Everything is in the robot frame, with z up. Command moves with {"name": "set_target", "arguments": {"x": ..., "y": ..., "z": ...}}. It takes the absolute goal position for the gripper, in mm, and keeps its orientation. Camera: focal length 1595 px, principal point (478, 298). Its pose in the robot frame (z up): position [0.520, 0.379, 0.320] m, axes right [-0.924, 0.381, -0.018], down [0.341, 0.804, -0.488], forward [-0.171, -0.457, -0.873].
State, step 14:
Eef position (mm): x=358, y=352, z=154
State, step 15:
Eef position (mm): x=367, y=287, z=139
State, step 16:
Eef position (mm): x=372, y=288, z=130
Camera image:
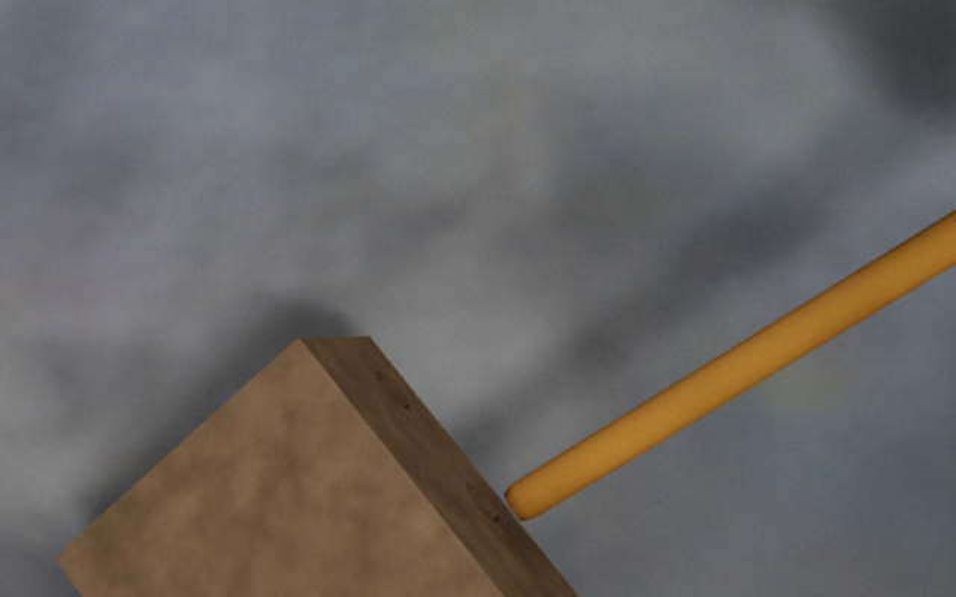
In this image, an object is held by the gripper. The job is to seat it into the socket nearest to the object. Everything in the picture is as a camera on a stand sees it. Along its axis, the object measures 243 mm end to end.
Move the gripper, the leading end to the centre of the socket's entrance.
{"name": "set_target", "arguments": {"x": 376, "y": 285, "z": 130}}
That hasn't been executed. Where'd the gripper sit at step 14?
x=358, y=352, z=154
